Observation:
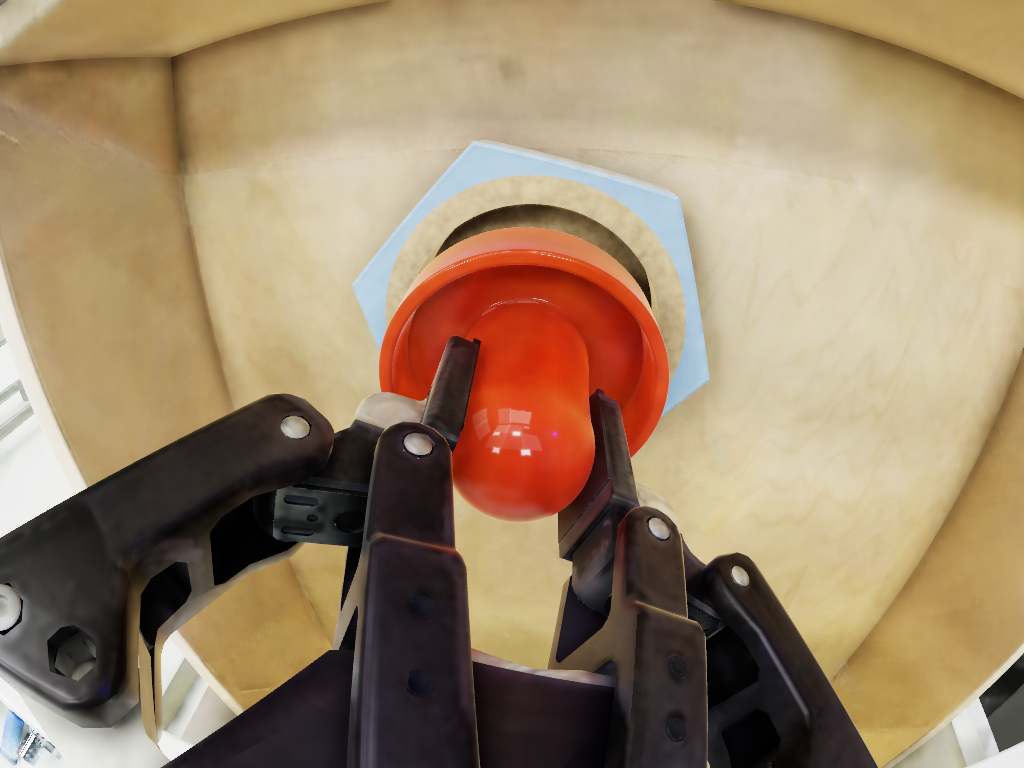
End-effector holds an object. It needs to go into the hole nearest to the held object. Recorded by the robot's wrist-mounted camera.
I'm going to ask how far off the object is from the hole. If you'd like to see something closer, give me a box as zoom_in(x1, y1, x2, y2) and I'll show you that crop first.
zoom_in(170, 100, 730, 660)
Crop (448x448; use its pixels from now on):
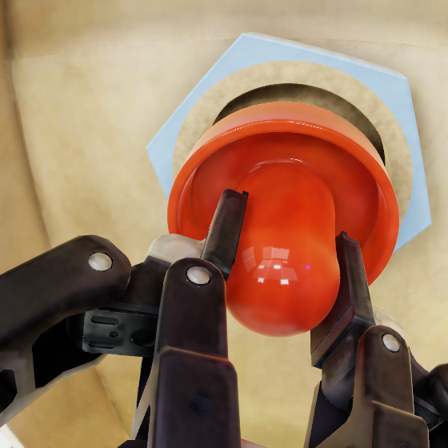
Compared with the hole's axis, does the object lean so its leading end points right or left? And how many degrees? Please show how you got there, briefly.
Leading end at x=284, y=203
50 mm back along its center line: x=277, y=302
If it were straight, that would be at x=264, y=288
The difference has a component of 15.5 px right
At about 4.01 px/mm, that's 15.5 / 4.01 = 3.9 mm
Its back end leans asin(3.9 / 50) = 4° that way, so its leading end points left
=> Left, 4°
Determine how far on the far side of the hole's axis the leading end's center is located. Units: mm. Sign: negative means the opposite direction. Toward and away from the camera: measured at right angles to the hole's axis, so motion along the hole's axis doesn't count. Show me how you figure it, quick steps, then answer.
Leading end at x=284, y=203, hole at x=289, y=184
Gap along the axis ≈ 9.6 mm
Pushed straight in, it lands at x=286, y=192
Its miss has a component of 7.9 px farther from the camera
Scale that way ≈ 2.46 px/mm
Offset = 7.9 / 2.46 = 3.2 mm
=> 3.2
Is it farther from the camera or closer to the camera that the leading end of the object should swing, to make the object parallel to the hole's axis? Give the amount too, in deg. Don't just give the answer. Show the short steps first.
Leading end at x=284, y=203
50 mm back along its center line: x=277, y=302
If it were straight, that would be at x=264, y=288
The difference has a component of 11.2 px farther from the camera
At about 3.12 px/mm, that's 11.2 / 3.12 = 3.6 mm
Its back end leans asin(3.6 / 50) = 4° that way, so its leading end points closer to the camera
=> Farther, 4°
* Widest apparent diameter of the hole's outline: 200 px
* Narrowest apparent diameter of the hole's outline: 184 px
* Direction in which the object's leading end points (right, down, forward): [0.06, -0.55, 0.83]
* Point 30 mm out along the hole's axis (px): x=281, y=222
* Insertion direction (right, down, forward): [0.12, -0.47, 0.87]
